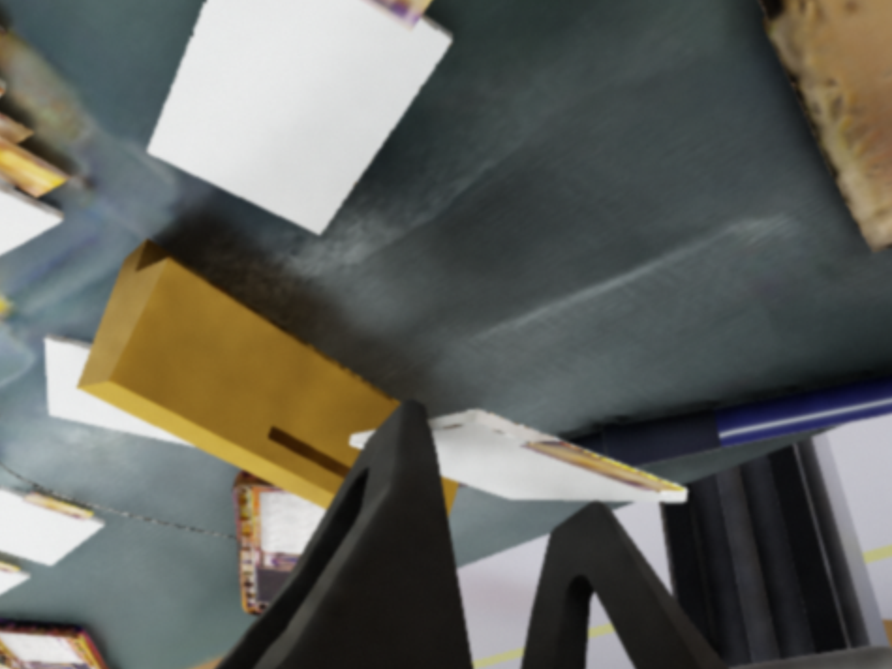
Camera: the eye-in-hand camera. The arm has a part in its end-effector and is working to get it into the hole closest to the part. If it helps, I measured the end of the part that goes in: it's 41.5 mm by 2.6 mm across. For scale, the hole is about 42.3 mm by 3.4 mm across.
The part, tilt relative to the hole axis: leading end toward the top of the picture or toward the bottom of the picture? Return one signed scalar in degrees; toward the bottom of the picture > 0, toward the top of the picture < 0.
1
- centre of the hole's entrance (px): (335, 467)
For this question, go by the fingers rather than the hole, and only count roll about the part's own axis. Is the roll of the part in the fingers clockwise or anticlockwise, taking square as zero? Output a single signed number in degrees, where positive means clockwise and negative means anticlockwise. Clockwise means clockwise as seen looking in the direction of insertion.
-8
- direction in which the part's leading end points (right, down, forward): [-0.44, 0.06, 0.89]
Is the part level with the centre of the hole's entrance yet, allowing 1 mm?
no
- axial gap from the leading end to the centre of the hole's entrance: 36.9 mm
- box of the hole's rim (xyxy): [267, 425, 395, 504]
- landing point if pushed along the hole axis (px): (336, 468)
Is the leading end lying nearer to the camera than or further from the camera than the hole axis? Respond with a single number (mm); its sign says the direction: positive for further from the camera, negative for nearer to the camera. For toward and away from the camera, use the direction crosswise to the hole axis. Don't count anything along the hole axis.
0.2
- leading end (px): (433, 468)
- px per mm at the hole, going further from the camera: 3.2
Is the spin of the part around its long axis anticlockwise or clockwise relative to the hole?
anticlockwise
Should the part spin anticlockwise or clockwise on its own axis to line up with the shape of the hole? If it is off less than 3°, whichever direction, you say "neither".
clockwise
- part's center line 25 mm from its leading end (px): (488, 466)
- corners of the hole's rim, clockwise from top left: (272, 425), (395, 492), (392, 504), (267, 437)
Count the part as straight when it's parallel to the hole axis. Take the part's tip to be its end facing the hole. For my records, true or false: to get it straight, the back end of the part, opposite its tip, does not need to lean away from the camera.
False
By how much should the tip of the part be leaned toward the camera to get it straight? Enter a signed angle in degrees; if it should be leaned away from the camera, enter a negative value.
18°
